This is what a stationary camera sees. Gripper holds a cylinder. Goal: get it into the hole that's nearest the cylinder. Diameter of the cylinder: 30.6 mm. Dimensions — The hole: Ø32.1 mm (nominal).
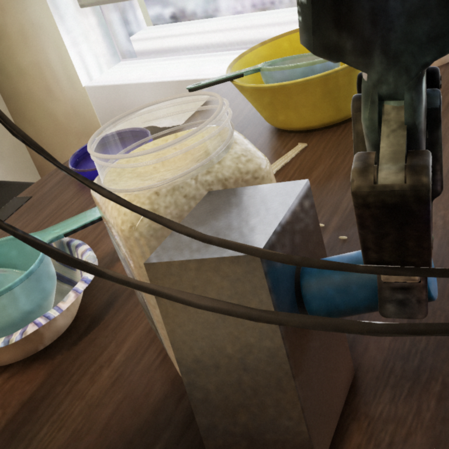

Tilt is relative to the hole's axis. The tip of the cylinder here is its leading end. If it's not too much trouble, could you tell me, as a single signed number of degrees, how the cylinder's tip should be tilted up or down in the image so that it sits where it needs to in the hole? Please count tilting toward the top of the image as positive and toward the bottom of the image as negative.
+7°
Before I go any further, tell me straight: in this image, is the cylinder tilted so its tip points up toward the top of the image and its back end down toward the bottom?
No
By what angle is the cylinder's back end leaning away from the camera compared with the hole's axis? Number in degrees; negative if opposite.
+1
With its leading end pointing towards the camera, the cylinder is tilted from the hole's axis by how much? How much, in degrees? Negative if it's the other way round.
+1
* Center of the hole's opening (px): [305, 288]
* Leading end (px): [310, 292]
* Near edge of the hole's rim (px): [294, 289]
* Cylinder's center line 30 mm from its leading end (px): [369, 281]
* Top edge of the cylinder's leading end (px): [304, 262]
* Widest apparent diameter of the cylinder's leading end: 61 px
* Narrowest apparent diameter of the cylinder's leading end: 19 px
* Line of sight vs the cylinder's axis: 72°
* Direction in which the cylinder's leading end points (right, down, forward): [-0.89, 0.22, 0.39]
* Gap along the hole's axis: 2.4 mm
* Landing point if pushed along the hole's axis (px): [306, 292]
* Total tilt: 7°
